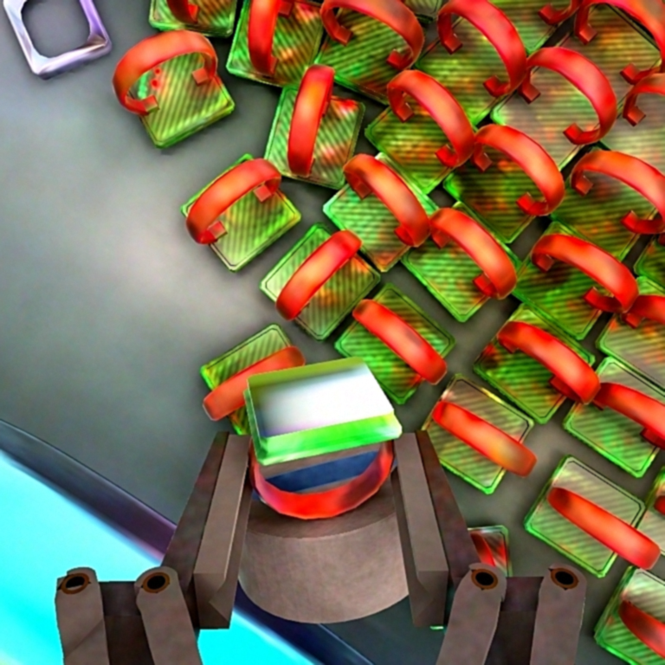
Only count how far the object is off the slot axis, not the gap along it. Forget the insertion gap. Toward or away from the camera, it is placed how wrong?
Too much toward the camera
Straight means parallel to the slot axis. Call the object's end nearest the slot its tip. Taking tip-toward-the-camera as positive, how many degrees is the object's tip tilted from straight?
-9 degrees
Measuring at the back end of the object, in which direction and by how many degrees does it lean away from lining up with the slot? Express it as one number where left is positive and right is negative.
-3°
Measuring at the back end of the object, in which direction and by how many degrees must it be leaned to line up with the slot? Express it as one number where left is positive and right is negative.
+3°
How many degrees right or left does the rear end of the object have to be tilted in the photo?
3° left.
